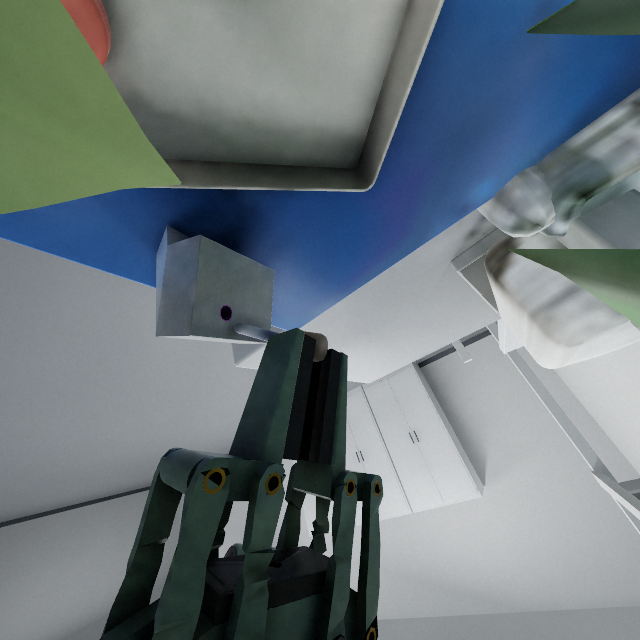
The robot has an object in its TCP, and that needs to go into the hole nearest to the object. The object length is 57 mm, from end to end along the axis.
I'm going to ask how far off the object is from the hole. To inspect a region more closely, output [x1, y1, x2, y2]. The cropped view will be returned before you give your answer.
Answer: [210, 280, 310, 380]
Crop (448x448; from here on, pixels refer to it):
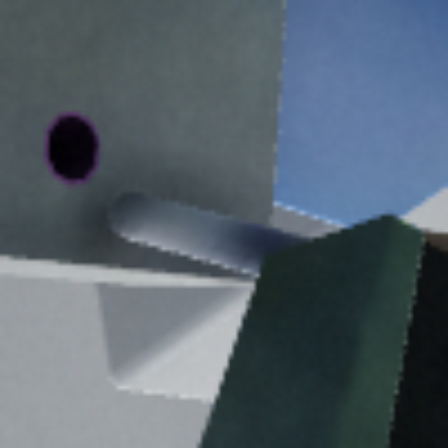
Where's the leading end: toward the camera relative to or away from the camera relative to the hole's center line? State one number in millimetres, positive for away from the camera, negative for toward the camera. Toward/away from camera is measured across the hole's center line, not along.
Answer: 6.3
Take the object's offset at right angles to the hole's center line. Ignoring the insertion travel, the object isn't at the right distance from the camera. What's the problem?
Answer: It's too far from the camera.
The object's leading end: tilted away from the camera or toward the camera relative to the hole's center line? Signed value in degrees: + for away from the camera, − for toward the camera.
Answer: -3
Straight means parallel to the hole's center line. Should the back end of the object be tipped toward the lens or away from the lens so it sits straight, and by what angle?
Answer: Toward the lens, 3°
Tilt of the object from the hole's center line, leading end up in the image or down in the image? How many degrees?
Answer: Up, 11 degrees
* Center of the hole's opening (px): (72, 148)
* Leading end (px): (122, 213)
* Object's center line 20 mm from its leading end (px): (244, 240)
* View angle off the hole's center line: 40 degrees
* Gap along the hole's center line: 1.0 mm
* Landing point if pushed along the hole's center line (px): (116, 213)
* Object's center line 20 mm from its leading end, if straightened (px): (239, 208)
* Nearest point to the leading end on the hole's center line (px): (78, 148)
